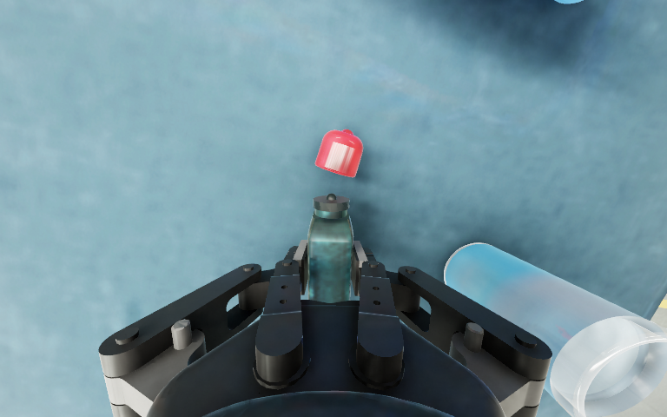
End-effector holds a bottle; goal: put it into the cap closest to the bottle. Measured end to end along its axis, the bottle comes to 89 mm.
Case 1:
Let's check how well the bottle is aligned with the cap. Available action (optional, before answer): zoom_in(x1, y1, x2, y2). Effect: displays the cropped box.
zoom_in(260, 130, 420, 290)
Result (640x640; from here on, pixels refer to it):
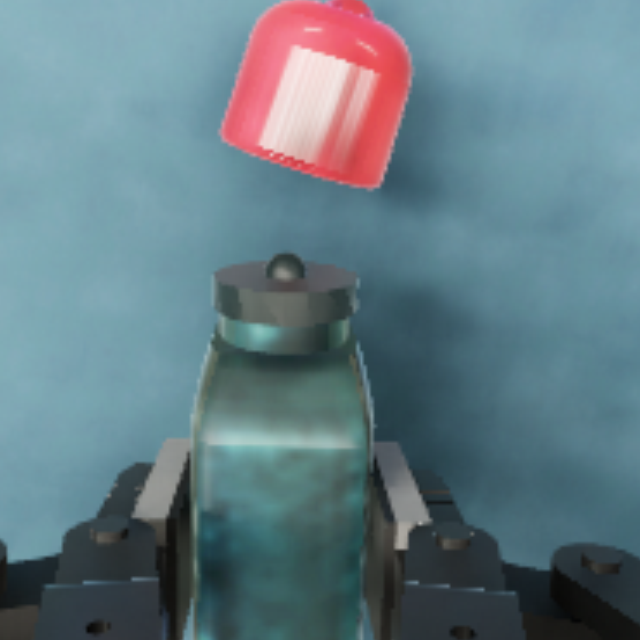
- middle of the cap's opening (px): (299, 163)
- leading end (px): (286, 251)
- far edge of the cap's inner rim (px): (301, 159)
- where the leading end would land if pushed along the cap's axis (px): (311, 173)
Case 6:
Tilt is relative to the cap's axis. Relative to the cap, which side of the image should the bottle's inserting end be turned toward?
Right
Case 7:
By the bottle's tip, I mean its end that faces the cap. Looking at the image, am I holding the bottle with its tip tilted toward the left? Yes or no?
Yes
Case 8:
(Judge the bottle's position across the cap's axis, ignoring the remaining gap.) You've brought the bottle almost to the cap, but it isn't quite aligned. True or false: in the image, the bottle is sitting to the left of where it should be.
False
